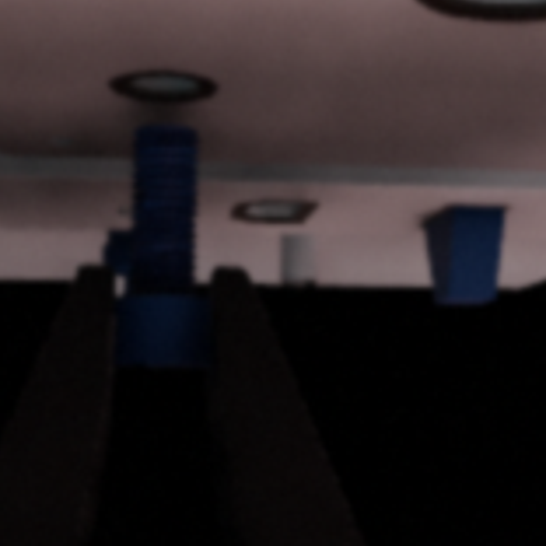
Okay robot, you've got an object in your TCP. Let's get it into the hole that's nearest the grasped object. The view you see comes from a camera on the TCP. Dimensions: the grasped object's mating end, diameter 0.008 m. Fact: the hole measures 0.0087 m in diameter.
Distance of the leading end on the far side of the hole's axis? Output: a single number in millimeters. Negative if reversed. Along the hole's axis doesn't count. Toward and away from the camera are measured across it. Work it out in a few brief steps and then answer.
Leading end at [166, 132], hole at [163, 87]
Gap along the axis ≈ 4.7 mm
Pushed straight in, it lands at [167, 94]
Its miss has a component of 7.5 px farther from the camera
Scale that way ≈ 2.38 px/mm
Offset = 7.5 / 2.38 = 3.2 mm
So: 3.2

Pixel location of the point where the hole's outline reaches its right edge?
[201, 88]

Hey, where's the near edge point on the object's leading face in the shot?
[166, 124]

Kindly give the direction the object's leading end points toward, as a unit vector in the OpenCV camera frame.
[0.01, -0.99, 0.12]

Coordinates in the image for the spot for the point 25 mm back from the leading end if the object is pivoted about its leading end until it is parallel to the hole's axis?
[162, 338]

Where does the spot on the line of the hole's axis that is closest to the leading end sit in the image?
[163, 125]
